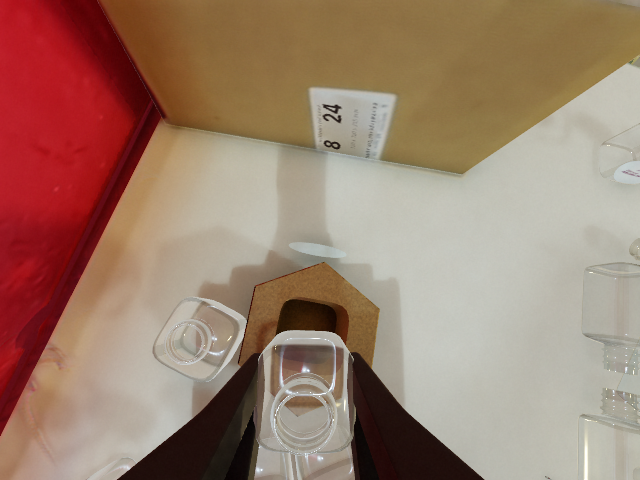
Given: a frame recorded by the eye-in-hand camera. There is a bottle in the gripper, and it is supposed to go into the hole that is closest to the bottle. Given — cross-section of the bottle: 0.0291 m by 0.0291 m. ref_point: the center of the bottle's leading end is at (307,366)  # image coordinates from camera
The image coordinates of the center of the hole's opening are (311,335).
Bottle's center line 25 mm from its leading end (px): (306,383)
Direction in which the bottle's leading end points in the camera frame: [-0.02, 0.16, 0.99]
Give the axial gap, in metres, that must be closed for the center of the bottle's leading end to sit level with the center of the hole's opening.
Hard to tell when looking along the axis: probably 0.0000 to 0.0130 m. A side view would settle it.
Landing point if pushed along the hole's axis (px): (306,365)
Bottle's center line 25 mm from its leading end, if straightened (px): (313,379)
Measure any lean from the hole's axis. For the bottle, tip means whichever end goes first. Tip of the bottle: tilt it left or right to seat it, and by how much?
Left by 6°
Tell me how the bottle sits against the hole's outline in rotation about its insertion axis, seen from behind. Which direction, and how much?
Counterclockwise, 9 degrees
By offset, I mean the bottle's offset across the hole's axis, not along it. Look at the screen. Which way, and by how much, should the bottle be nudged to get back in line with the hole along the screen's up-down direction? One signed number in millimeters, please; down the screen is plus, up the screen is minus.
-11.9 mm
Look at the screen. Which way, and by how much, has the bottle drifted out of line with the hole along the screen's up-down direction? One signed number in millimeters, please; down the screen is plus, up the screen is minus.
+11.9 mm
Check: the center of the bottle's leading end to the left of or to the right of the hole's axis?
Left
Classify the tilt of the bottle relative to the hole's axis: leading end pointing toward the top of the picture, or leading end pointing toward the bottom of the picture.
Up
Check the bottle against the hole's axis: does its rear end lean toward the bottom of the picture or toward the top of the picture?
Down
